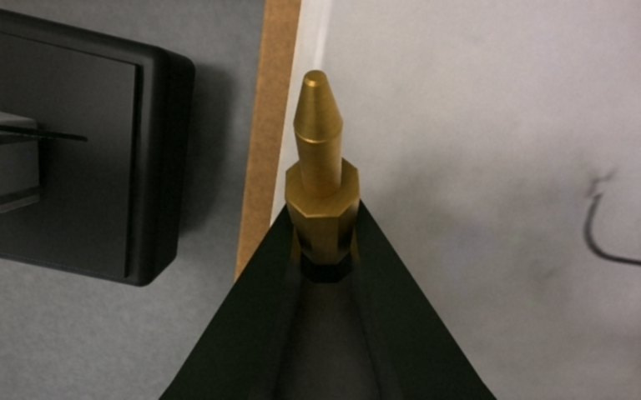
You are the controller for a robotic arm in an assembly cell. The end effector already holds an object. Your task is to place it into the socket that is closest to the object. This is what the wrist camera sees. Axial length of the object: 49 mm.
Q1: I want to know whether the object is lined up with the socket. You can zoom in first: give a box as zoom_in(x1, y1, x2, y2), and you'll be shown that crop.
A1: zoom_in(180, 10, 530, 360)
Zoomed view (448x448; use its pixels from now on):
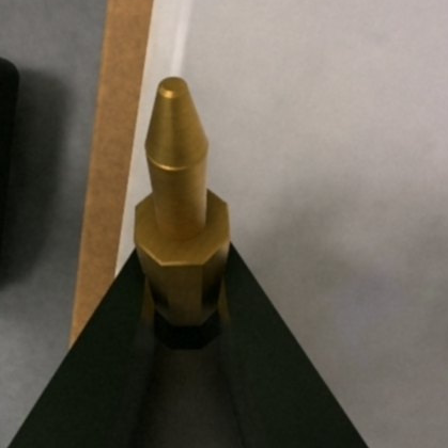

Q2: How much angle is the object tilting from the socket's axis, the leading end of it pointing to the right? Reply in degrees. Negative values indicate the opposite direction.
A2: 1

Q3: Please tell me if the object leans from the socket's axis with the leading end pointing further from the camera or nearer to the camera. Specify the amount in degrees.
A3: Further, 27°

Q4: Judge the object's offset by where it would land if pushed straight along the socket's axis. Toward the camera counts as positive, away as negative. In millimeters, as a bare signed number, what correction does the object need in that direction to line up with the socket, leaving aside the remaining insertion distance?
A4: 2.9

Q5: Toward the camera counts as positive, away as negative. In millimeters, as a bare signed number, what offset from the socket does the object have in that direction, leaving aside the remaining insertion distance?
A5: -2.9

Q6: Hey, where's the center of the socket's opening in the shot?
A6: (185, 321)

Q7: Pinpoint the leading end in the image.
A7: (186, 295)

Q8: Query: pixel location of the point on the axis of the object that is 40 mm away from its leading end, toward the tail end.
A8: (177, 159)

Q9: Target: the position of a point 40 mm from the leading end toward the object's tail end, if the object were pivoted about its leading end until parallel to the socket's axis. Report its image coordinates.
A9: (180, 70)

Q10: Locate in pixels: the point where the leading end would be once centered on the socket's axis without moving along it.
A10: (185, 306)

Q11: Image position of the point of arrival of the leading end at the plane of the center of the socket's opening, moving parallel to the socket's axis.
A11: (186, 310)
